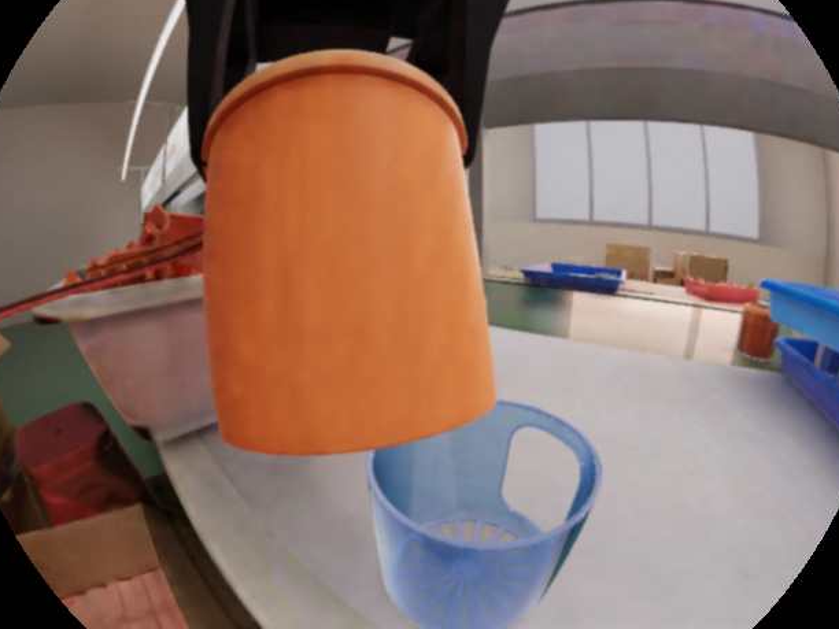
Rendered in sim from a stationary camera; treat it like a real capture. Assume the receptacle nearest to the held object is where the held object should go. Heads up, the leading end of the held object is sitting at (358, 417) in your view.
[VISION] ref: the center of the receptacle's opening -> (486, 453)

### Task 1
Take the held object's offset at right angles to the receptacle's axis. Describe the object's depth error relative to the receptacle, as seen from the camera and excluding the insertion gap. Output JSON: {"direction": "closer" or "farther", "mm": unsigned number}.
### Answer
{"direction": "closer", "mm": 12.0}
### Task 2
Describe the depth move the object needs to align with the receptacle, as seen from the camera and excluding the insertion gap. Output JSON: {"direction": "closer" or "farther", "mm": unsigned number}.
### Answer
{"direction": "farther", "mm": 12.0}
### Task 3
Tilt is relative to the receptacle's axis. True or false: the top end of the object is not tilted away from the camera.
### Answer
False
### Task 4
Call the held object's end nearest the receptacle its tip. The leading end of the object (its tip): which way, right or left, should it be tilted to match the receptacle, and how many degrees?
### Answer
Left, 10°
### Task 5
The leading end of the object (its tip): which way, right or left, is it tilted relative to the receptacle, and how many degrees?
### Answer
Right, 10°
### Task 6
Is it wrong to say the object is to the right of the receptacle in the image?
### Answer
Yes
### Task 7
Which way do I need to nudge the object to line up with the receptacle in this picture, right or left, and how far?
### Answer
Right, 26.2 mm
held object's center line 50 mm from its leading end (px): (334, 172)
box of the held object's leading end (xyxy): [221, 394, 496, 456]
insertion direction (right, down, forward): [0.00, 0.98, 0.20]
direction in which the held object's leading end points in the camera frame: [0.14, 0.97, -0.18]
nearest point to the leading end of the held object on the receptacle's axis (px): (493, 390)
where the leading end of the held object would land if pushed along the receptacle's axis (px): (365, 484)
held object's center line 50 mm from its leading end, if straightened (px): (351, 125)
